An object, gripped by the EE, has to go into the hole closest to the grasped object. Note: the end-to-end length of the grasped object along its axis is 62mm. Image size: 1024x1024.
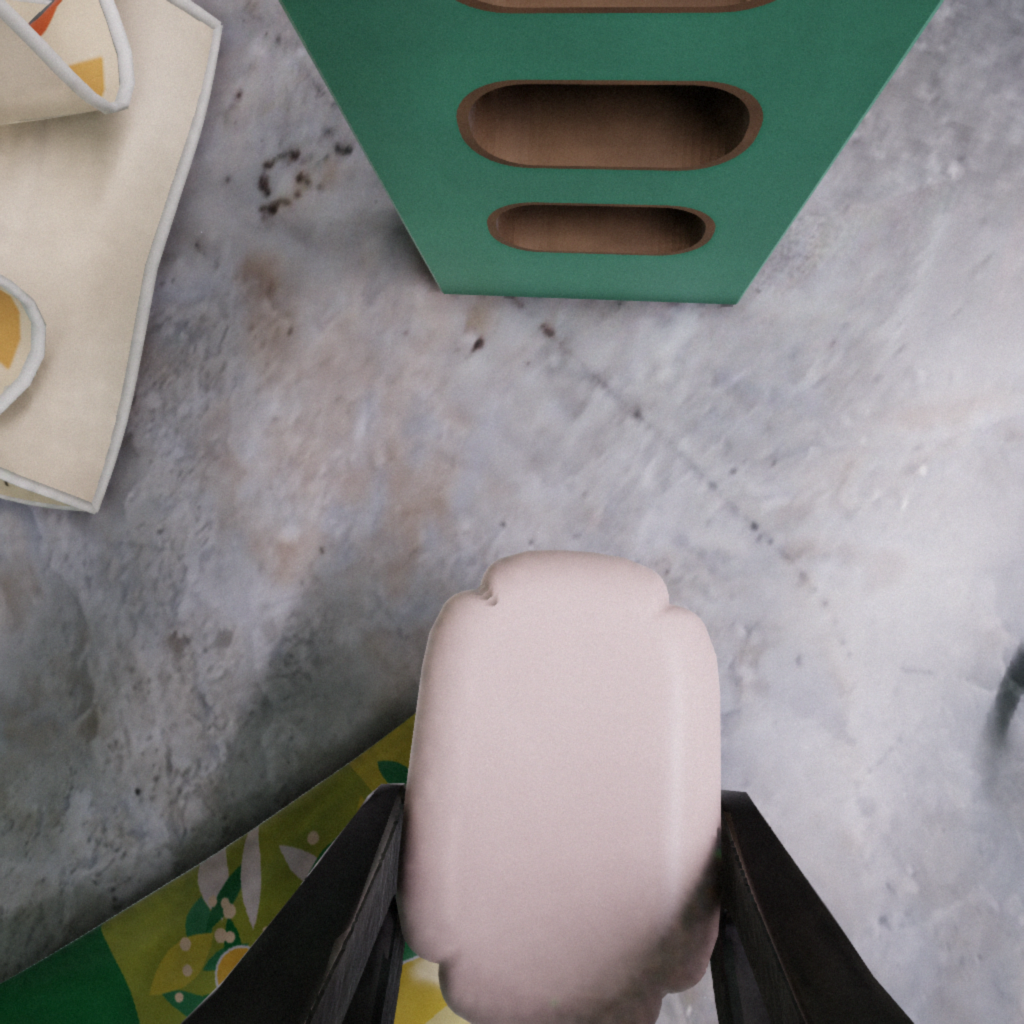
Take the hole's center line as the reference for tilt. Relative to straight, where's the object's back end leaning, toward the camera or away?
It's leaning toward the camera.
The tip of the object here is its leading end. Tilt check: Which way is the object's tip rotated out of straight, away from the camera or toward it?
The tip is rotated 18° away from the camera.
